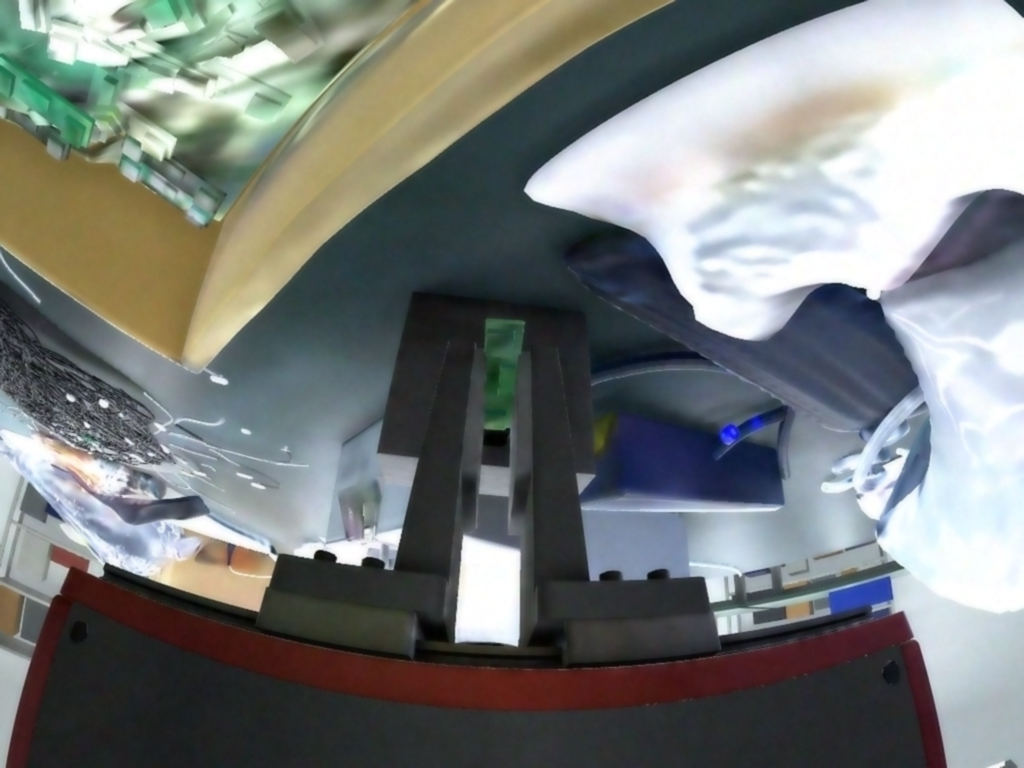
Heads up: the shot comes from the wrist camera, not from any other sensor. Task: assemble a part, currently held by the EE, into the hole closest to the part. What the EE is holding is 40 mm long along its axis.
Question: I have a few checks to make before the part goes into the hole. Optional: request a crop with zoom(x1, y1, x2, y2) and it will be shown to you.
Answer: zoom(420, 330, 560, 470)
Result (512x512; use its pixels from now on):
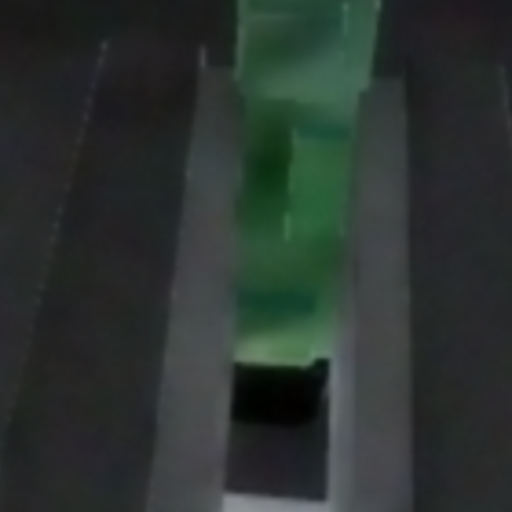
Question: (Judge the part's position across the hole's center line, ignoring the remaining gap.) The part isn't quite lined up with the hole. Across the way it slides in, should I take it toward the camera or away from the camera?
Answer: away
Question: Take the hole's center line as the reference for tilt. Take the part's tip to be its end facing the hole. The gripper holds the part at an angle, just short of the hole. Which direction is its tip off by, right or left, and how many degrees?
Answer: Right, 6 degrees
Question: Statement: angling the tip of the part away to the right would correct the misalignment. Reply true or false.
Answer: false
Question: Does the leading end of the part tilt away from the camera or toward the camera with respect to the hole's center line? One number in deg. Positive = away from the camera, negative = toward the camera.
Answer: -8
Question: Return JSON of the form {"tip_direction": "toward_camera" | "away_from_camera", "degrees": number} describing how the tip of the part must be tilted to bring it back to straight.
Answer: {"tip_direction": "away_from_camera", "degrees": 8}
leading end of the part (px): (281, 358)
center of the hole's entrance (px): (267, 397)
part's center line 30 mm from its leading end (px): (302, 91)
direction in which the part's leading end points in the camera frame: [-0.07, 0.66, 0.75]
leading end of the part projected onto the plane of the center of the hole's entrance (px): (263, 431)
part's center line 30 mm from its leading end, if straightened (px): (333, 149)
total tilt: 10 deg
